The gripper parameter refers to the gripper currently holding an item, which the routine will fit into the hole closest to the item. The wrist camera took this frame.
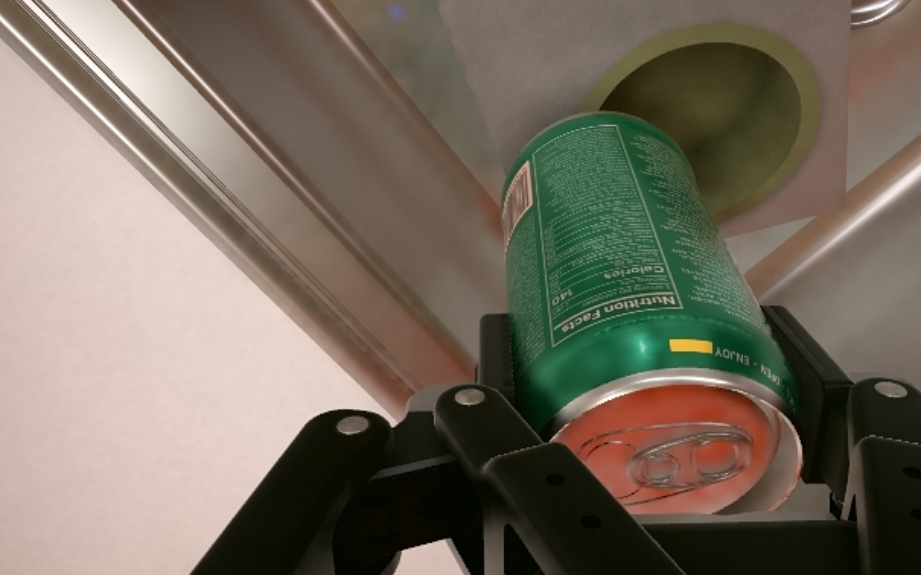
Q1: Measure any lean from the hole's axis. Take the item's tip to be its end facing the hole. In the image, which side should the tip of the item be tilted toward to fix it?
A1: Right

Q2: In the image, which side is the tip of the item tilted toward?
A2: Left

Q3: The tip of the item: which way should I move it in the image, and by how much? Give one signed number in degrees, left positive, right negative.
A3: -2°

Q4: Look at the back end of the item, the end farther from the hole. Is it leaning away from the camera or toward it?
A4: Toward it

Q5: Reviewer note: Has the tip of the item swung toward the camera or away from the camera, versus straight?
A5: The tip has swung 9° away from the camera.

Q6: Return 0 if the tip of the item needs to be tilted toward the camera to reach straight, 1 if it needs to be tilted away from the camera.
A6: 0

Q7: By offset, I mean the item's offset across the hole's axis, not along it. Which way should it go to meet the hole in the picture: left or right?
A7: Right

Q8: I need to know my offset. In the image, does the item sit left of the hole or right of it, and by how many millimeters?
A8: Left of it, 30.6 mm

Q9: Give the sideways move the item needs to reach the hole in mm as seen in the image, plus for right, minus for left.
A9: +30.6 mm

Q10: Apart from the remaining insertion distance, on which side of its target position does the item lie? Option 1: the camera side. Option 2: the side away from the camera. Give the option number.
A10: 2
